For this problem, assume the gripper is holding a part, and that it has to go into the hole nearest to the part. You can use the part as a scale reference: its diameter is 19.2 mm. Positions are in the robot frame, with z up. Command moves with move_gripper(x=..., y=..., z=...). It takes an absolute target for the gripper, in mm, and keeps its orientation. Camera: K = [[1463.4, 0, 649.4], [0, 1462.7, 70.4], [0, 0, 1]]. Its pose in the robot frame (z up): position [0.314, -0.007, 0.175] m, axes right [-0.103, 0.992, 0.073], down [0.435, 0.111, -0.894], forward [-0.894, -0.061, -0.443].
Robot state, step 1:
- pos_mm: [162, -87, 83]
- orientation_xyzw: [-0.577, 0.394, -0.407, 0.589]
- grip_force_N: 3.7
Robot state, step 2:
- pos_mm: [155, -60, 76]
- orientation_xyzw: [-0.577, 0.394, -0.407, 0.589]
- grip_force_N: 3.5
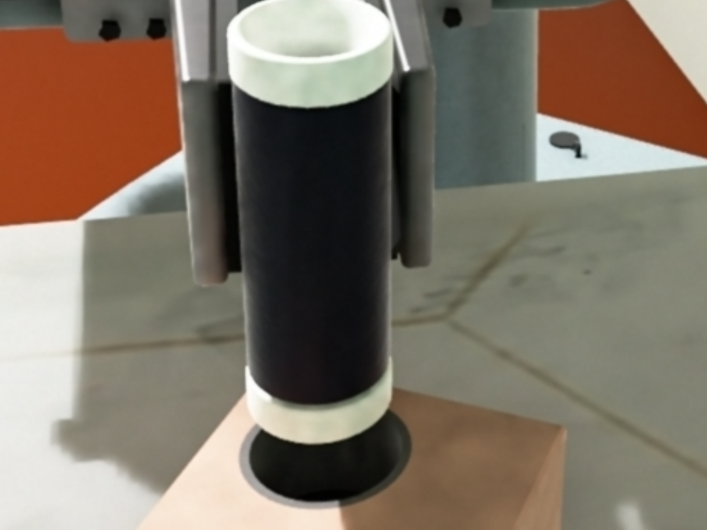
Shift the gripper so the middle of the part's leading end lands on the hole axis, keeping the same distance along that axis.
move_gripper(x=157, y=-59, z=76)
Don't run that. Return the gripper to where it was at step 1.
move_gripper(x=162, y=-87, z=83)
